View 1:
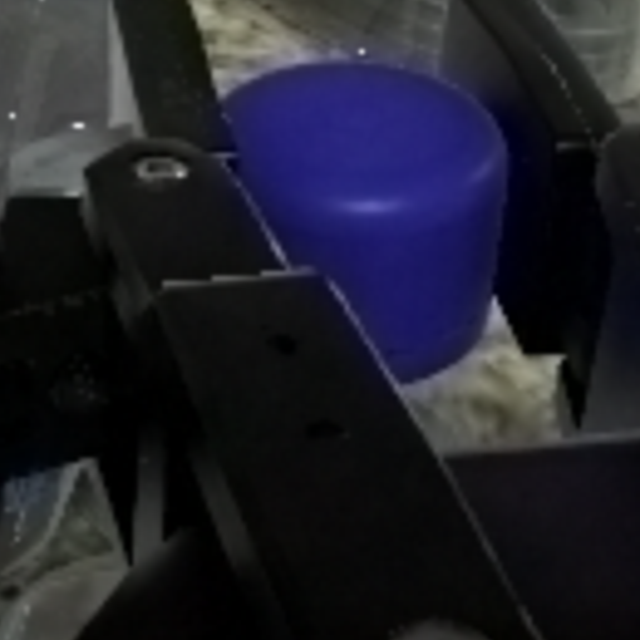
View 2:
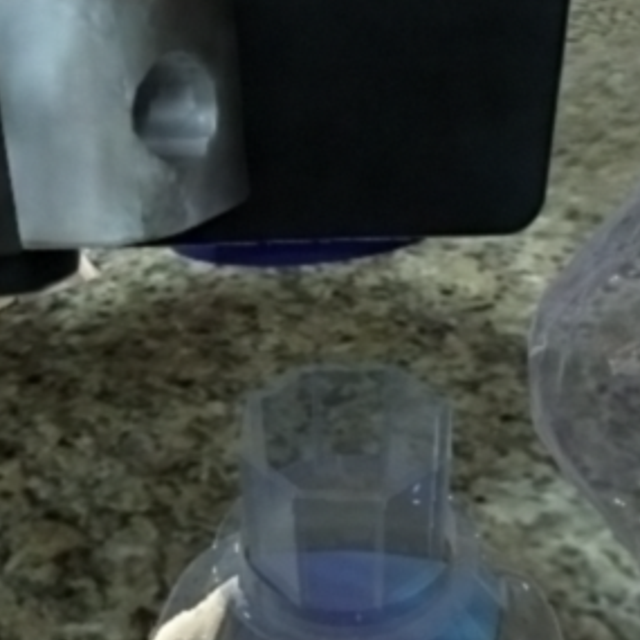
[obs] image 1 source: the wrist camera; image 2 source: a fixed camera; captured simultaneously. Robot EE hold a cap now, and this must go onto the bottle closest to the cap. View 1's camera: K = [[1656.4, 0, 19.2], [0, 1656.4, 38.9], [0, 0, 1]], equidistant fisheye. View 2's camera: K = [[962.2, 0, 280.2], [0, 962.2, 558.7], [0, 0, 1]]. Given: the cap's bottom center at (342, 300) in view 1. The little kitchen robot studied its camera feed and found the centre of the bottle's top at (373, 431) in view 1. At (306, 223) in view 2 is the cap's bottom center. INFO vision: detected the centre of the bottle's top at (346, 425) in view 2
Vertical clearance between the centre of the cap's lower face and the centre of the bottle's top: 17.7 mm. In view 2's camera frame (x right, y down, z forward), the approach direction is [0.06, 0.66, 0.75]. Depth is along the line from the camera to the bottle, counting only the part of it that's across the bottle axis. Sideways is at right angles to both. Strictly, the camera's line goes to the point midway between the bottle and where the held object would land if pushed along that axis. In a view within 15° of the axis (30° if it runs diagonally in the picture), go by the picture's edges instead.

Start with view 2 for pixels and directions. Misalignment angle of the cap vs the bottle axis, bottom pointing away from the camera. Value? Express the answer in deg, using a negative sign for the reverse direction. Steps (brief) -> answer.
If it were straight, the cap would be seen about 61° from end-on
It's seen about 76° from end-on
Its rear end leans 76 - 61 = 15° away from the camera, so its bottom points toward the camera
So: -15
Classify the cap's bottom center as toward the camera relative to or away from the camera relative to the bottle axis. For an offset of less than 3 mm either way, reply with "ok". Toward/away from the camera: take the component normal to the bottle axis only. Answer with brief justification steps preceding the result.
View 2: bottom at (306, 223), bottle at (346, 425)
View 1: bottom at (342, 300), bottle at (373, 431)
Let g be the gap along the axis, d the offset away from view 2's camera, and s the offset to the right in view 2
s ≈ -3.5 mm
In view 2 it looks 20.2 mm out along the axis: 0.76 g + 0.65 d + 0.01 s = 20.2
In view 1 it looks 10.7 mm out along the axis: 0.85 g - 0.24 d + 0.47 s = 10.7
Solving: g = 17.5 mm, d = 10.6 mm
So: away
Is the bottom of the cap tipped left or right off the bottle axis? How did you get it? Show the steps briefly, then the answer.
Bottom at (306, 223)
10 mm back along its center line: (298, 114)
If it were straight, that would be at (301, 123)
The difference has a component of 3.0 px left
At about 10.71 px/mm, that's 3.0 / 10.71 = 0.3 mm
Its rear end leans asin(0.3 / 10) = 2° that way, so its bottom points right
So: right
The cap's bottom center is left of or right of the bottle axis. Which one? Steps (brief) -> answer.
Bottom at (306, 223), bottle at (346, 425)
Gap along the axis ≈ 17.7 mm
Pushed straight on, it lands at (312, 366)
Its miss has a component of 31.6 px left
Scale that way ≈ 9.09 px/mm
Offset = 31.6 / 9.09 = 3.5 mm
So: left
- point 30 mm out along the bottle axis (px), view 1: (469, 191)
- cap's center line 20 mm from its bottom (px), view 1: (355, 123)
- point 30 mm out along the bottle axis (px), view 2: (342, 149)
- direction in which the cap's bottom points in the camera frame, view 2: [0.08, 0.83, 0.55]
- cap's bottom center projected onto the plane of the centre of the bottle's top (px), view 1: (289, 440)
